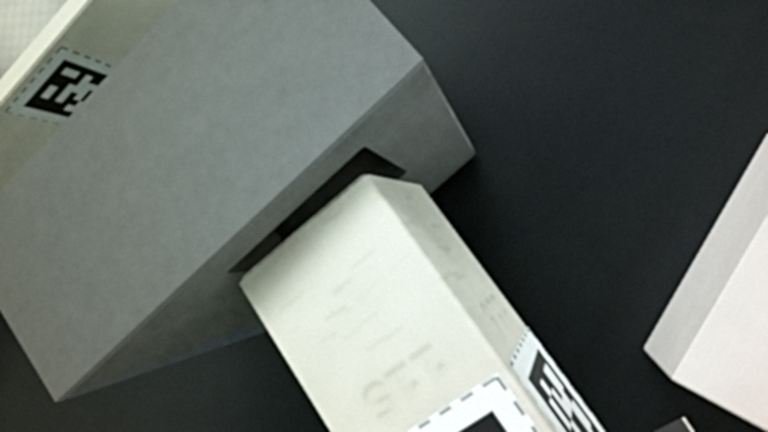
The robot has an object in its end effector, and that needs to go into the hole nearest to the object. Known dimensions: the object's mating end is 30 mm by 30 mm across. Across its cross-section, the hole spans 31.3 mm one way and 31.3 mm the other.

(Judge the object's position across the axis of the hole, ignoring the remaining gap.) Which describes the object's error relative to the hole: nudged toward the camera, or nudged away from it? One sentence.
It's nudged away from the camera.
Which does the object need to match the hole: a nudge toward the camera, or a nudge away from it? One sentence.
It needs a nudge toward the camera.
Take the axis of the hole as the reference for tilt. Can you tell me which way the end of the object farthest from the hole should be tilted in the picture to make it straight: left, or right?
Right
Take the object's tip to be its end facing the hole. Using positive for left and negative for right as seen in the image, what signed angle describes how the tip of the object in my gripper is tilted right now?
-3.9°
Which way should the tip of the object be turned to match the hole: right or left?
Left
